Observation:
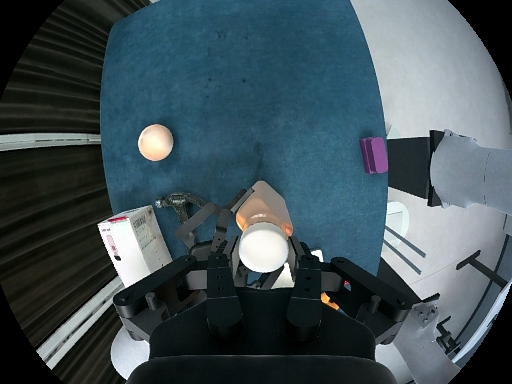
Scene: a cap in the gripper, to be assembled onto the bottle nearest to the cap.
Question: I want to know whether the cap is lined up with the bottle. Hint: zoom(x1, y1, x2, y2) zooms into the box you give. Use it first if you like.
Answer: zoom(210, 200, 310, 300)
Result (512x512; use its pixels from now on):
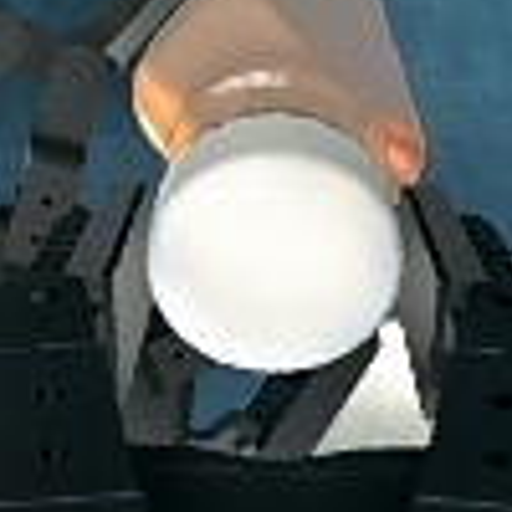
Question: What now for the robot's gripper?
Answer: It's lined up and straight, so slide it straight on.
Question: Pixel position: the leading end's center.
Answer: [275, 224]
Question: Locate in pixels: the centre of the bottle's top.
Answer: [275, 196]
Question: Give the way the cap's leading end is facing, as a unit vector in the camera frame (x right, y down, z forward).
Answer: [0.04, -0.23, 0.97]
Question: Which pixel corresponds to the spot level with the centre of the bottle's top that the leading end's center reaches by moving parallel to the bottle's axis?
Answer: [277, 197]
